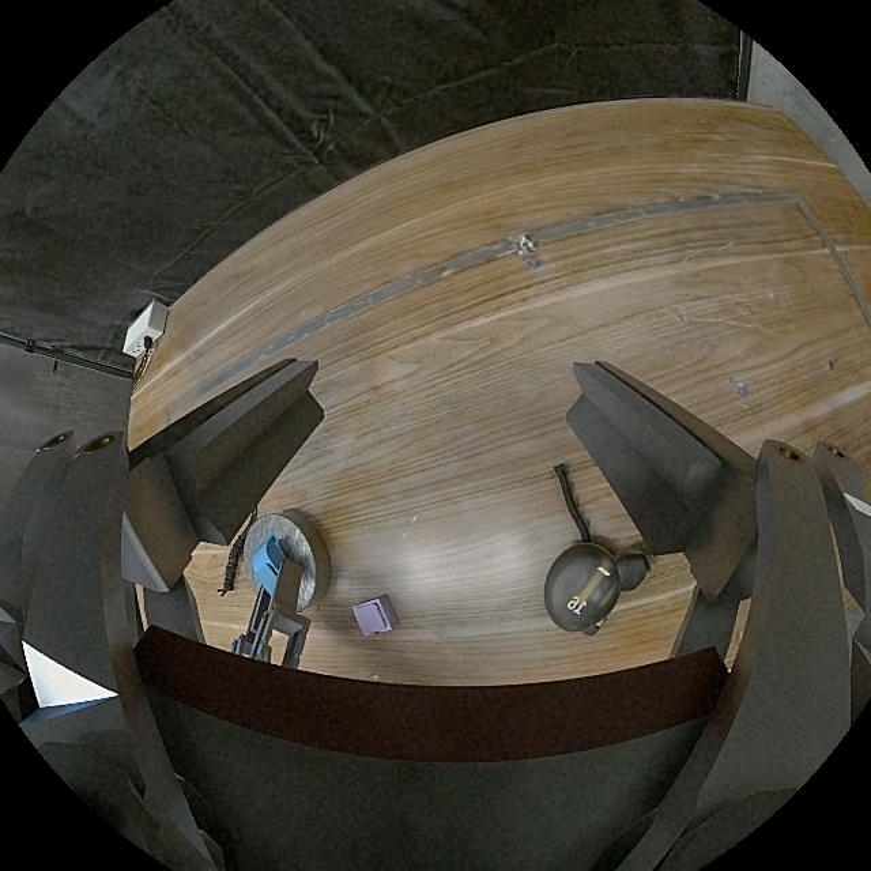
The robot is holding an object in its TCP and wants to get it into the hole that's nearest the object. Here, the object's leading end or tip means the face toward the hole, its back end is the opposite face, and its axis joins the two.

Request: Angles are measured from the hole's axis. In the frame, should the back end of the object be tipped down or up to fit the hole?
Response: up
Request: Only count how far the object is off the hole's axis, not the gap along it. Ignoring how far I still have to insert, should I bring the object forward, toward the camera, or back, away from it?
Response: I should bring it back.
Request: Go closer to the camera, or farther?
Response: Farther.
